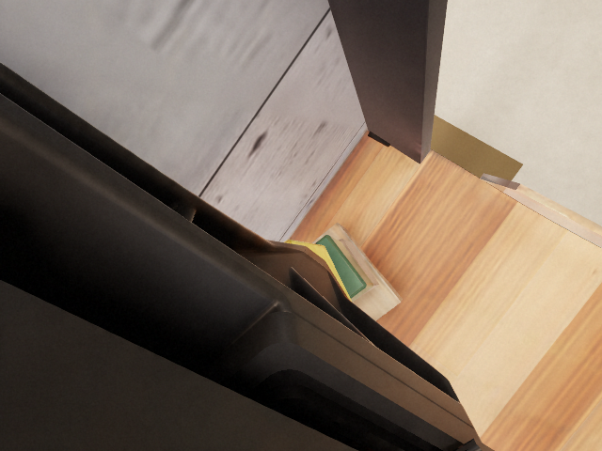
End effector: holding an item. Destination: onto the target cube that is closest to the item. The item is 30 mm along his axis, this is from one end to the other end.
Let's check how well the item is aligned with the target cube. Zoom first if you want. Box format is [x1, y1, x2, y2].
[250, 180, 450, 380]
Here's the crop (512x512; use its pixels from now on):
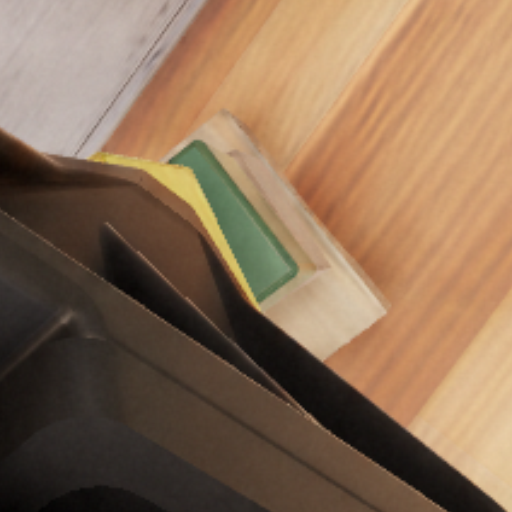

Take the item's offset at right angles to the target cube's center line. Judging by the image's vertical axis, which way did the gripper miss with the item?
Down

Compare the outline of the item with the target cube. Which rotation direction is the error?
Clockwise

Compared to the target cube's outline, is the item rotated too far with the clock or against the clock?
with

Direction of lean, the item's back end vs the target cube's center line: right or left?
left

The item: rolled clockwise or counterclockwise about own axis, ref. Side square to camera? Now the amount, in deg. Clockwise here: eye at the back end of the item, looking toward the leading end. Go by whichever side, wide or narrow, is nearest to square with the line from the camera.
counterclockwise, 22 degrees

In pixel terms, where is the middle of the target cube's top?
(184, 251)

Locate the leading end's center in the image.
(158, 284)

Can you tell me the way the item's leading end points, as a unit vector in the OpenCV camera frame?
[0.48, 0.12, 0.87]

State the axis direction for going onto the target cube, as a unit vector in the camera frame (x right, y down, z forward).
[0.30, 0.15, 0.94]

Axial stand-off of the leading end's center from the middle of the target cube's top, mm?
Hard to tell when looking along the axis: roughly 5 to 22 mm. A look from the side would help.

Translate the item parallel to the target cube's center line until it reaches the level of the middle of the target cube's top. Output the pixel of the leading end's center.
(173, 282)
